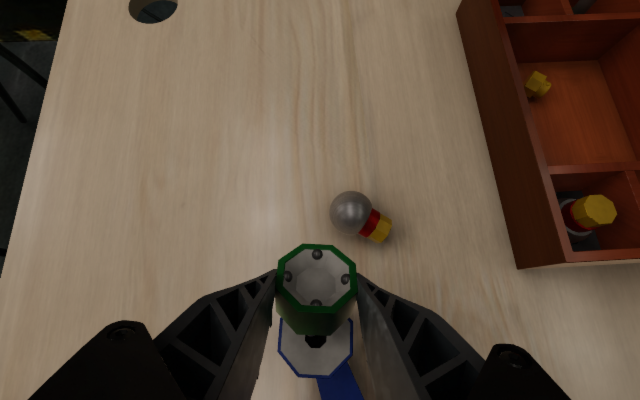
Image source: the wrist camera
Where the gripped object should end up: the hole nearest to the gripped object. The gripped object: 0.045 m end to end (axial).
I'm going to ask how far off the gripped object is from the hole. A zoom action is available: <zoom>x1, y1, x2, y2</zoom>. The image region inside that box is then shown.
<zoom>260, 280, 360, 380</zoom>
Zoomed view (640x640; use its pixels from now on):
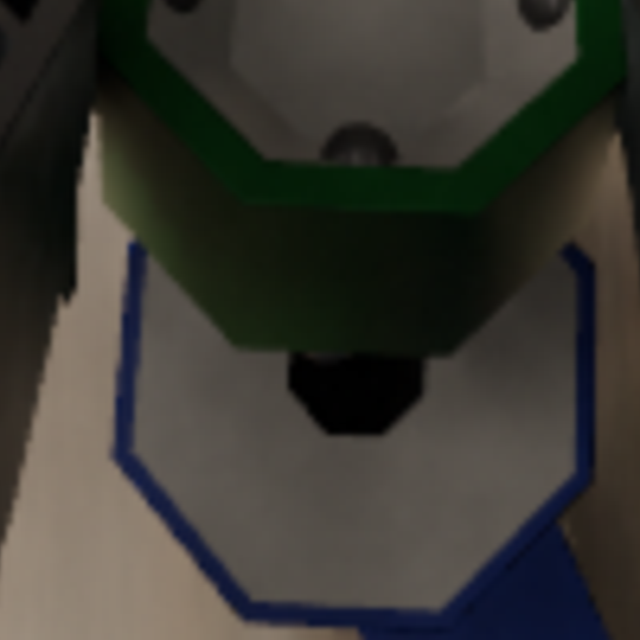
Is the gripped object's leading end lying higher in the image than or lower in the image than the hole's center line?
Higher
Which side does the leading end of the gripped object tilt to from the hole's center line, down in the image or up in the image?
Down
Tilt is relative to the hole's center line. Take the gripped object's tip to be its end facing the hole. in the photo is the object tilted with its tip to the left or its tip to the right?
left
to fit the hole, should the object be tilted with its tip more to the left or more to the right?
right
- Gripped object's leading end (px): (326, 324)
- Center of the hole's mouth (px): (358, 361)
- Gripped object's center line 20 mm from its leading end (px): (341, 186)
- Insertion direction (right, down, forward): [-0.01, 0.30, 0.95]
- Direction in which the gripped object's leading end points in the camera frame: [-0.07, 0.74, 0.67]
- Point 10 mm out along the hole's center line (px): (357, 377)
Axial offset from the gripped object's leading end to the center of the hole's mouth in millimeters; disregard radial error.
Unclear when looking along the axis: about 0 to 9 mm. A look from the side would settle it.
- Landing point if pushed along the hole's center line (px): (328, 317)
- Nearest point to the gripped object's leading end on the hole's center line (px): (358, 370)
